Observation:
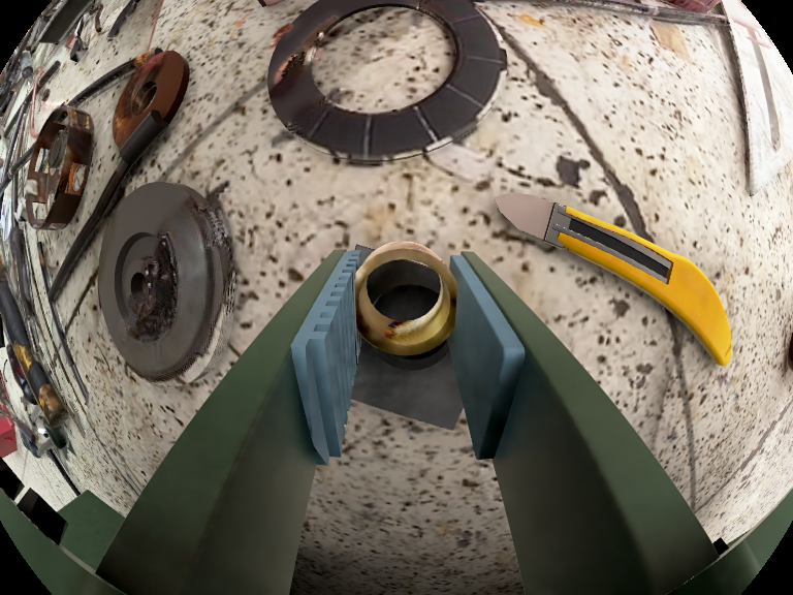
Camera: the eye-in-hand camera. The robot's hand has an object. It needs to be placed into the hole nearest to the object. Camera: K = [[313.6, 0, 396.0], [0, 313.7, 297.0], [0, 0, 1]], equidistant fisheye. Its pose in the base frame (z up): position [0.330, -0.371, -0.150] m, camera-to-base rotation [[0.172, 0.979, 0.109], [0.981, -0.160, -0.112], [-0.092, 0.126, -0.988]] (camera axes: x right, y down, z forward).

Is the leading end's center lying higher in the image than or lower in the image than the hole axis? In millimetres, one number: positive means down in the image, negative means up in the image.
-13.5
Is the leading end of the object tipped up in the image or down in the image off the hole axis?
Up
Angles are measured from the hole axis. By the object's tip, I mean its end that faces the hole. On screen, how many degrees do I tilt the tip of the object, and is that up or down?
7.7°, down
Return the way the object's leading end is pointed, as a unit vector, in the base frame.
[-0.15, -0.06, -0.99]
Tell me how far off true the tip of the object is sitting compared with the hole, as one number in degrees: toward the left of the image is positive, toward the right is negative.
4.8°
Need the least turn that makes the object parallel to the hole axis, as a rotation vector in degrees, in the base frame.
[3, -8, 0]
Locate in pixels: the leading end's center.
(403, 286)
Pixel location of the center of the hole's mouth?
(410, 329)
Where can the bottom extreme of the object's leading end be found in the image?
(403, 330)
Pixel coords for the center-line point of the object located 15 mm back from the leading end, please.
(404, 301)
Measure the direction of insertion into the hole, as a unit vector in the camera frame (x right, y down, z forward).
[0.09, -0.13, 0.99]
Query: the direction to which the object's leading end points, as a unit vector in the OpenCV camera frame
[0.01, -0.26, 0.97]
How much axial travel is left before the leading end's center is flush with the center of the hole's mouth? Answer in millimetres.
Unclear when looking along the axis: probably 0 to 11 mm. A look from the side would settle it.
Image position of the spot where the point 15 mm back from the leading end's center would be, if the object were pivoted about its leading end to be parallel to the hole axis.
(399, 292)
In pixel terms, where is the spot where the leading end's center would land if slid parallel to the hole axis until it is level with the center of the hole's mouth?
(405, 284)
